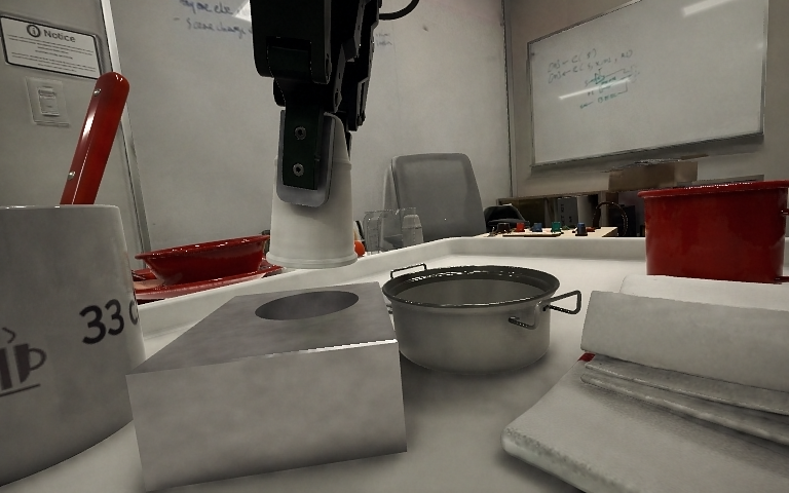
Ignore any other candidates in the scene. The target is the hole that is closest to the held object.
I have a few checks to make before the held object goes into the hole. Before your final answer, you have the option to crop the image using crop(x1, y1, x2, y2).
crop(220, 170, 420, 370)
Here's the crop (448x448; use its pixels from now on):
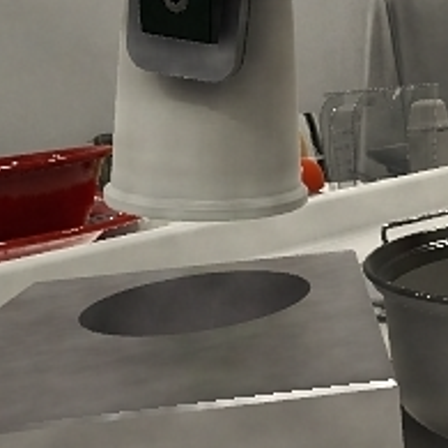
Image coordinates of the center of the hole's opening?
x=198, y=298
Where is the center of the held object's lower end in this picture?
x=208, y=198
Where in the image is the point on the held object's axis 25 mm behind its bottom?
x=209, y=89
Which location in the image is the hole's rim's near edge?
x=200, y=331
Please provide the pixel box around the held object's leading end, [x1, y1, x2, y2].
[103, 179, 307, 222]
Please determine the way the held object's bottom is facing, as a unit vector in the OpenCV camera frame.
[-0.05, 0.98, 0.17]
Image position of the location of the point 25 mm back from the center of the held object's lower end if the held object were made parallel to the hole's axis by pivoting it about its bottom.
x=197, y=89
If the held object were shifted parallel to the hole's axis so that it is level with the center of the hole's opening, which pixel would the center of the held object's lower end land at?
x=218, y=286
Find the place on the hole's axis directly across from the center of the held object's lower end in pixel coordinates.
x=188, y=206
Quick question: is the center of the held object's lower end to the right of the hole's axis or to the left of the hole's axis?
Right
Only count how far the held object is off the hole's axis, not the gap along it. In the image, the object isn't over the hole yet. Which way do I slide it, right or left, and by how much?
Left, 4.6 mm
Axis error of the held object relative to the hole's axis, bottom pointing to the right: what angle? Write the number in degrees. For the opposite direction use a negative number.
-6
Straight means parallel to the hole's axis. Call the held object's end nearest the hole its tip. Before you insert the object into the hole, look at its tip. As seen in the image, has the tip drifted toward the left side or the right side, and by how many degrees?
The left side, 6 degrees
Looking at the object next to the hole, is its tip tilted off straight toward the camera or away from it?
Its tip is tilted off away from the camera.
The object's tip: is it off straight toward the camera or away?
Away, by 5°.
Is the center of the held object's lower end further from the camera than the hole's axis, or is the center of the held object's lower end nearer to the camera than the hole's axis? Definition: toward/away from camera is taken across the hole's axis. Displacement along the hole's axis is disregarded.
Further
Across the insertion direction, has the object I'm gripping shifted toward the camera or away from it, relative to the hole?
It has shifted away from the camera.
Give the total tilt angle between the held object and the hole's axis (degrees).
8°
